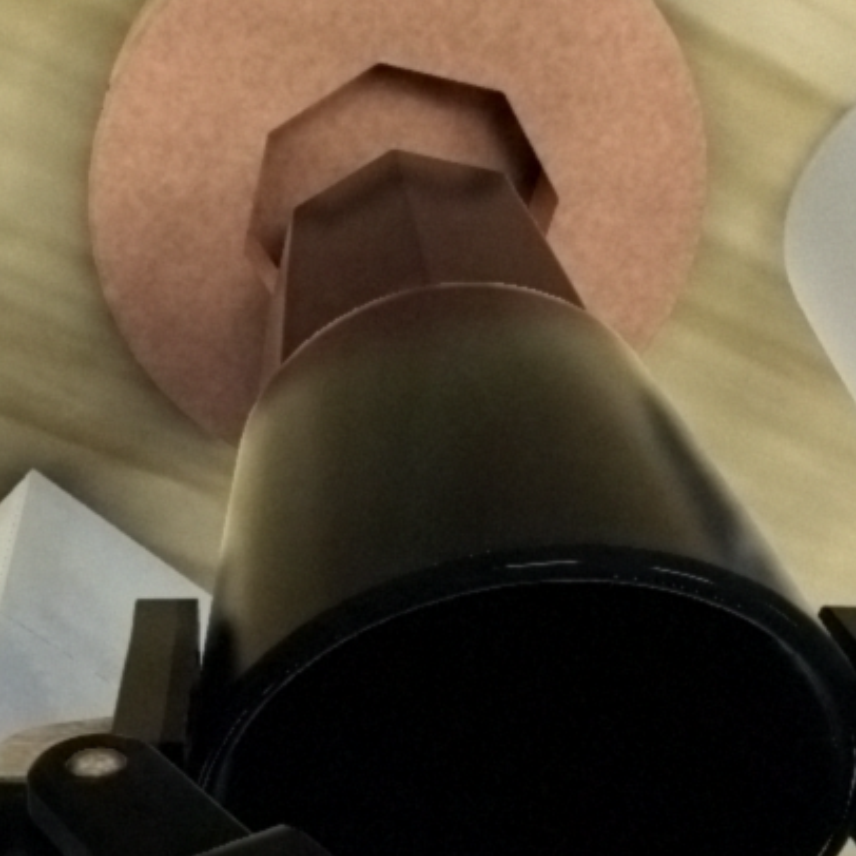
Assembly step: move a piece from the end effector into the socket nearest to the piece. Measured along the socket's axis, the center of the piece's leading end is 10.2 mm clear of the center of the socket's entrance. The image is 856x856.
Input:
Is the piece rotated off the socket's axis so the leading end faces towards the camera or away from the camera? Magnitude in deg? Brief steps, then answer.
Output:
Leading end at (410,285)
50 mm back along its center line: (441,430)
If it were straight, that would be at (443,416)
The difference has a component of 13.6 px away from the camera
At about 5.46 px/mm, that's 13.6 / 5.46 = 2.5 mm
Its rear end leans asin(2.5 / 50) = 3° that way, so its leading end points towards the camera
Final answer: Towards, 3 degrees

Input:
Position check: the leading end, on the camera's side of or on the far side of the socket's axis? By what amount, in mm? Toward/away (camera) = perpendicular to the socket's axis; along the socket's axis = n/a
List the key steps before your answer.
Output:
Leading end at (410,285), socket at (400,225)
Gap along the axis ≈ 10.2 mm
Pushed straight in, it lands at (405,263)
Its miss has a component of 38.1 px away from the camera
Scale that way ≈ 4.91 px/mm
Offset = 38.1 / 4.91 = 7.8 mm
Final answer: Far side, 7.8 mm

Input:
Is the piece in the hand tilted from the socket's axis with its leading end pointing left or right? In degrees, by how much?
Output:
Right, 1 degree

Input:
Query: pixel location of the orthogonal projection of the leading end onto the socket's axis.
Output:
(405,246)
